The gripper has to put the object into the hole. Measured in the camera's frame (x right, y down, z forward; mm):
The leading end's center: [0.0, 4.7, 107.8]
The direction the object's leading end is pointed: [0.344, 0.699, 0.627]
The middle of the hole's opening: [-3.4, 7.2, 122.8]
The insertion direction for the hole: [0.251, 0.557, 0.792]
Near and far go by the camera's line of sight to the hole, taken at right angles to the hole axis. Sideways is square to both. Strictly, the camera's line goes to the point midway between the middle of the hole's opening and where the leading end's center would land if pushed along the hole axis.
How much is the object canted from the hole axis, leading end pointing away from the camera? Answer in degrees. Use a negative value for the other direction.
-14

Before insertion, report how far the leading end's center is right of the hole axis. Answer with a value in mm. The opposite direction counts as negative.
3.6

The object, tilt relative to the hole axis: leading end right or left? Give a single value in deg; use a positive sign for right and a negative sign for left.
1

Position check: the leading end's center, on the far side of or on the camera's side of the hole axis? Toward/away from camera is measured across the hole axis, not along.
Camera's side
